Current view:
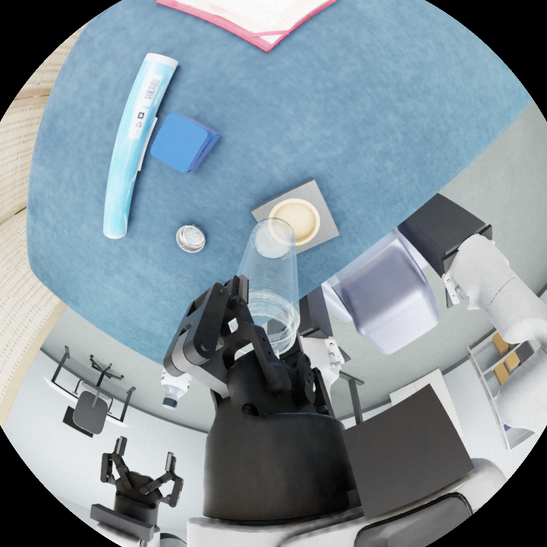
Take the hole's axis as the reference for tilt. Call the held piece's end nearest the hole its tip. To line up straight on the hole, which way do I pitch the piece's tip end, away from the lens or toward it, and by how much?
Toward the lens, 2.4°

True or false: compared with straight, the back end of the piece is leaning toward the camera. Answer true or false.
true

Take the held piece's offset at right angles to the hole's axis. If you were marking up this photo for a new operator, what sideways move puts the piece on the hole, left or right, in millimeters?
Right, 33.7 mm

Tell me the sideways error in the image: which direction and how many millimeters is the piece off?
Left, 33.7 mm

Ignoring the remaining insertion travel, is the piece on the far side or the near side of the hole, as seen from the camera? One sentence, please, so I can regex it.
It is on the far side.

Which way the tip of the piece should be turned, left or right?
It should be turned to the left.

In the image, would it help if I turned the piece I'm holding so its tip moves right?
No

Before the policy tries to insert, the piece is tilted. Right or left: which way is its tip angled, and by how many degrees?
Right, 2.8 degrees
